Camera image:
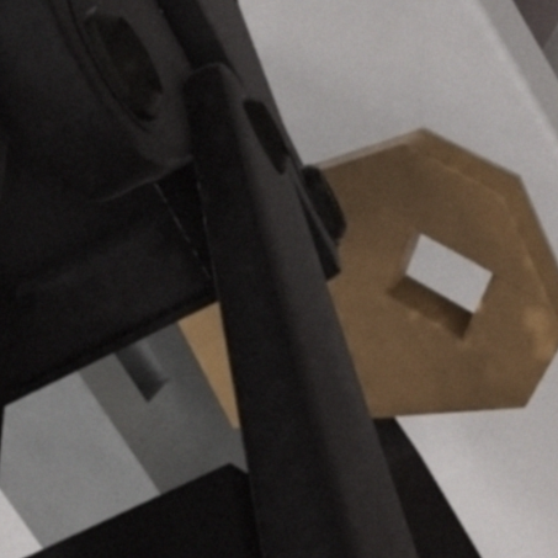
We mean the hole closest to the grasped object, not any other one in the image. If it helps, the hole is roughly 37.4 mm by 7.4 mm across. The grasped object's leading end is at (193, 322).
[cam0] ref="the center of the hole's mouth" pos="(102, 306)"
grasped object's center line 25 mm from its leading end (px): (309, 300)
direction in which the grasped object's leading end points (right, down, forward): [-0.71, 0.23, 0.66]
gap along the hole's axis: 21.3 mm
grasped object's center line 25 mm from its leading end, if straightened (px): (313, 279)
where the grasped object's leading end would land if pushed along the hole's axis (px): (109, 353)
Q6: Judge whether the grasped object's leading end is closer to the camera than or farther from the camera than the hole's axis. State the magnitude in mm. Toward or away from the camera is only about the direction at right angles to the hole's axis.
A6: 2.1 mm closer
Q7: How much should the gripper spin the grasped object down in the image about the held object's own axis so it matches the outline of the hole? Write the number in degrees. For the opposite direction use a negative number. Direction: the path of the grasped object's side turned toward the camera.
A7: 3
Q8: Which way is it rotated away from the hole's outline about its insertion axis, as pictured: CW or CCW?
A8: CW
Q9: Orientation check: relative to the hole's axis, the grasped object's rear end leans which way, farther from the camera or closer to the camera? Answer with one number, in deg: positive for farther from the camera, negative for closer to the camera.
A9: -6
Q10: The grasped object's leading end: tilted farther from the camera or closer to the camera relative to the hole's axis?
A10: farther
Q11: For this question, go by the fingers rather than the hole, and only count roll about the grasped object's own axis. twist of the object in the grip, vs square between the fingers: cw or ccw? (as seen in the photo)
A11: cw
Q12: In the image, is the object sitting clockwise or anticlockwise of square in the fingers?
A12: clockwise
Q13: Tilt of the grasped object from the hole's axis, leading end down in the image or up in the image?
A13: up
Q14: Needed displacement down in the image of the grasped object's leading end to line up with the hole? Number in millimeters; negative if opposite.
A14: -8.1
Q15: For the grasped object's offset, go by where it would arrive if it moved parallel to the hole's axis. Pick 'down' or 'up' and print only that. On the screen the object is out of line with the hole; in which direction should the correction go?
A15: up
